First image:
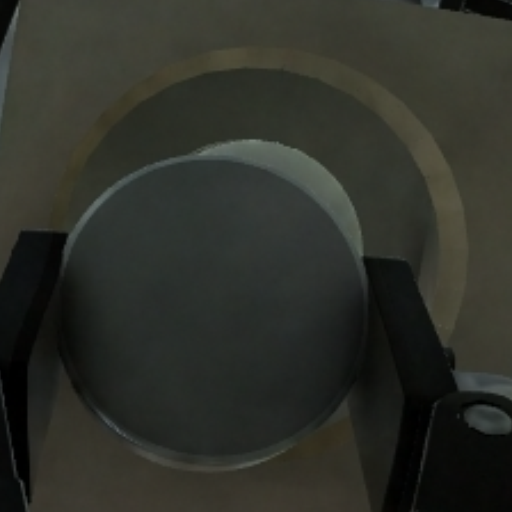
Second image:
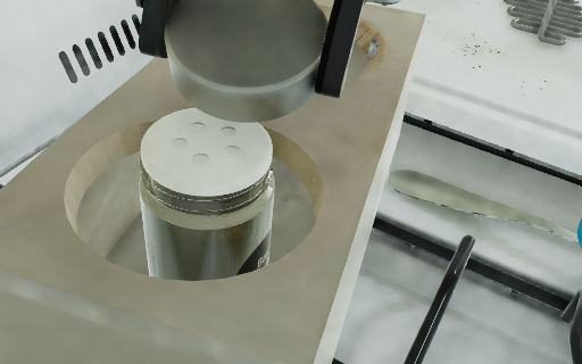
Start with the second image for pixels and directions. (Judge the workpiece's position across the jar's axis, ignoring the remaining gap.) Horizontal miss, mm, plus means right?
11.9 mm
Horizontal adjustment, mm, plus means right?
-11.9 mm
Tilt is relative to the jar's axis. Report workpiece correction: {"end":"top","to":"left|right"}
{"end":"top","to":"right"}
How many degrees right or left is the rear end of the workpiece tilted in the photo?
4° left.
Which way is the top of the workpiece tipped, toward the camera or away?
toward
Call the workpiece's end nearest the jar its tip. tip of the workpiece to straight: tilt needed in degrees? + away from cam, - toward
-16°
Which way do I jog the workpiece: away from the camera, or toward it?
toward
